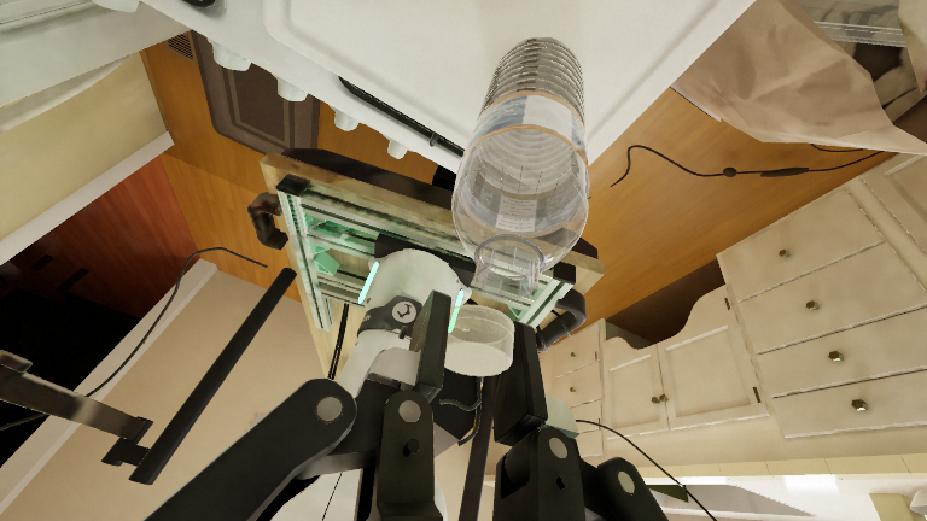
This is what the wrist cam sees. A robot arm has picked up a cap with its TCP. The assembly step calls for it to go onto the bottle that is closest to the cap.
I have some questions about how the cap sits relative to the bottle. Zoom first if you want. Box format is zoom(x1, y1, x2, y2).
zoom(420, 240, 590, 410)
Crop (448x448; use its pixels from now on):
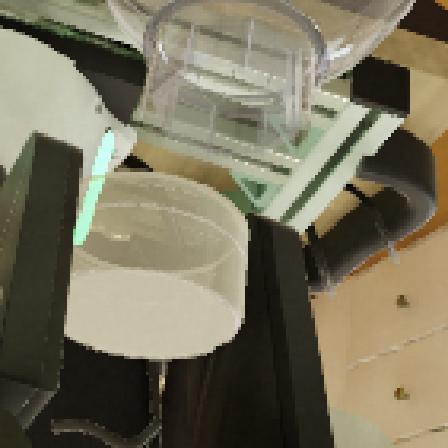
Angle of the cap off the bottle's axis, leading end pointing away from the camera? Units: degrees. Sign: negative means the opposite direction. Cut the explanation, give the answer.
1
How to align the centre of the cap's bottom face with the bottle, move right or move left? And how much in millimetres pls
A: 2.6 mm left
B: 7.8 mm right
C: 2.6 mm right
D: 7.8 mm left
B
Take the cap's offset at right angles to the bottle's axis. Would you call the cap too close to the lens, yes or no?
No
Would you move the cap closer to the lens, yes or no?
Yes
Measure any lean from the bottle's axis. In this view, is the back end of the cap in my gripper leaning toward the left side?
No
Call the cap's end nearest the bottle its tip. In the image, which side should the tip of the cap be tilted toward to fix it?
Right
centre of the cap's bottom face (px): (147,227)
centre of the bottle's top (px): (224,114)
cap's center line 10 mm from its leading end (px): (140,294)
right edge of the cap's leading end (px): (247,240)
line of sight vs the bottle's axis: 53°
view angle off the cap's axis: 59°
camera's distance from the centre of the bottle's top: 12.7 cm
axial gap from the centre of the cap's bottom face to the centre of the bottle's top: 17.5 mm
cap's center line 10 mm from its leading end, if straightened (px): (133,294)
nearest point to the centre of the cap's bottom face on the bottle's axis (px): (208,219)
